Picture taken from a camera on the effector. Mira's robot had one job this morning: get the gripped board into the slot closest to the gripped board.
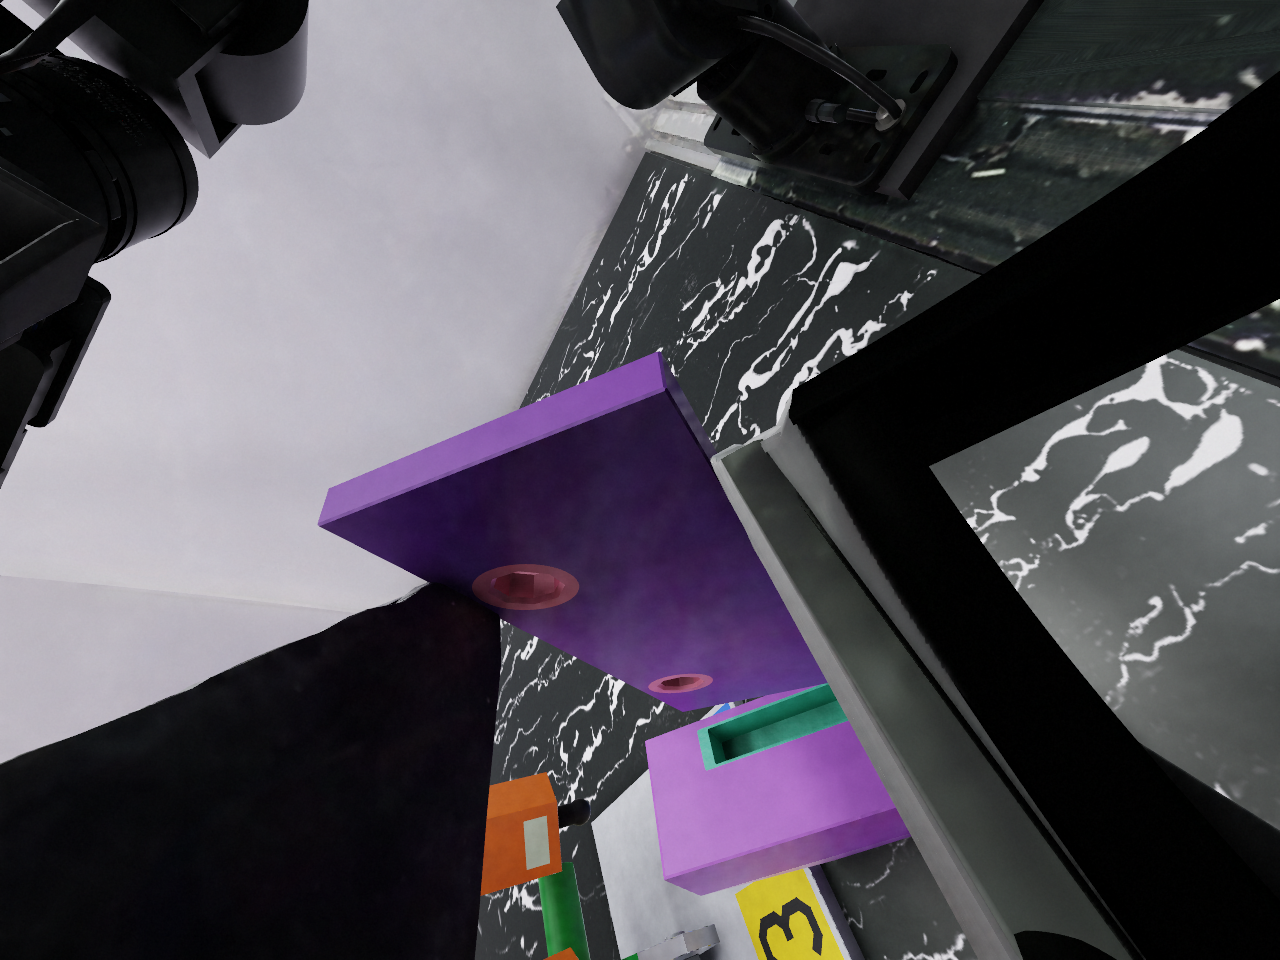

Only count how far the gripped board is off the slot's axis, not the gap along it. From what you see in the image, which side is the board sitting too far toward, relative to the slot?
The left
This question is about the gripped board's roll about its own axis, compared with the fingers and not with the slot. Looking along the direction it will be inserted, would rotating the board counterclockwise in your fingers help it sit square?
Yes
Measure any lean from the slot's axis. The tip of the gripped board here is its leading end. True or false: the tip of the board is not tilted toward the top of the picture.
False
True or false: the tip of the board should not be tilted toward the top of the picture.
True
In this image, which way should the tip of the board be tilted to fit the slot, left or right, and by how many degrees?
Right, 2 degrees
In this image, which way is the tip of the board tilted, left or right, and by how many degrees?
Left, 2 degrees
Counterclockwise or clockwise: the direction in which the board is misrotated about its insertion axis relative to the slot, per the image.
clockwise
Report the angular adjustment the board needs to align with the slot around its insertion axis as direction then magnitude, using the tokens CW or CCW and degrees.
CCW 8
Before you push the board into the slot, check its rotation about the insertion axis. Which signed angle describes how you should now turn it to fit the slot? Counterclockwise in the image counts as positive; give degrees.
+8°
